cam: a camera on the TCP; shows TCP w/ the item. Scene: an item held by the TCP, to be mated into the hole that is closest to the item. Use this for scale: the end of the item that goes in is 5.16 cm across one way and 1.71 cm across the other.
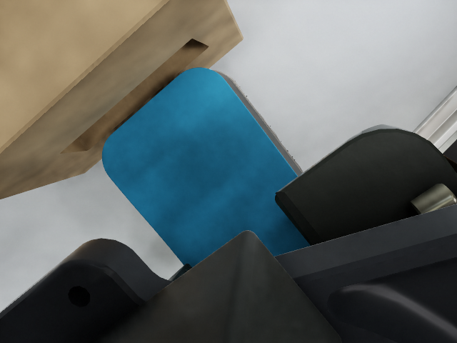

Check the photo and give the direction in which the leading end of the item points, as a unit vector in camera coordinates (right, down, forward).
[-0.62, -0.78, -0.03]
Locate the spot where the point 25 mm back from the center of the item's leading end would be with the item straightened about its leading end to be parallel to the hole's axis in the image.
(198, 163)
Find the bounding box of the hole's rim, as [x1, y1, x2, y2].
[62, 38, 209, 153]
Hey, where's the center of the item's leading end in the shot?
(151, 103)
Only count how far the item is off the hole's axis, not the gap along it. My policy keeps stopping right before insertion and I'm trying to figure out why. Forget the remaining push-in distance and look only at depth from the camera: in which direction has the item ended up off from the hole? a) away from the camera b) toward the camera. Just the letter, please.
a
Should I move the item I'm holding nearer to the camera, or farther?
I should move it nearer.
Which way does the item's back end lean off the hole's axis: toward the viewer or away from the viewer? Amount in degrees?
1° toward
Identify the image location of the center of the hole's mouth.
(135, 99)
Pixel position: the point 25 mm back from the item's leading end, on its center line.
(198, 163)
